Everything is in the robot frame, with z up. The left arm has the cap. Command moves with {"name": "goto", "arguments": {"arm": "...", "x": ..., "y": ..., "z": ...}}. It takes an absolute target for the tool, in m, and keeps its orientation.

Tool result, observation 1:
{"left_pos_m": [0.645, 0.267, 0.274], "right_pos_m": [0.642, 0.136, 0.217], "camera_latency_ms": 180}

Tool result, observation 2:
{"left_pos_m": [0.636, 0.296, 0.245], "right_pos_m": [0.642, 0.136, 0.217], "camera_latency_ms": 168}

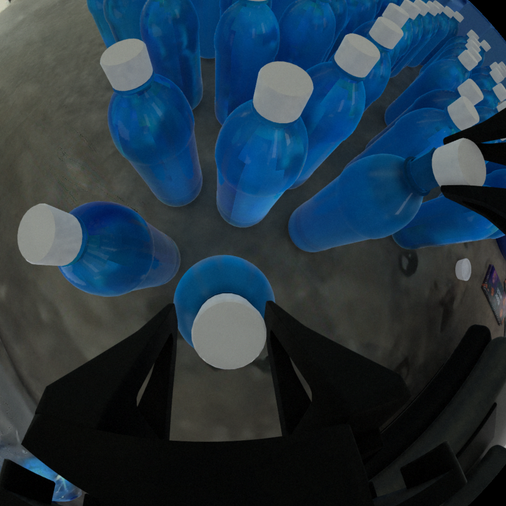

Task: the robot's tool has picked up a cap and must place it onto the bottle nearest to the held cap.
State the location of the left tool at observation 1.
[0.645, 0.267, 0.274]
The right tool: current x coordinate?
0.642
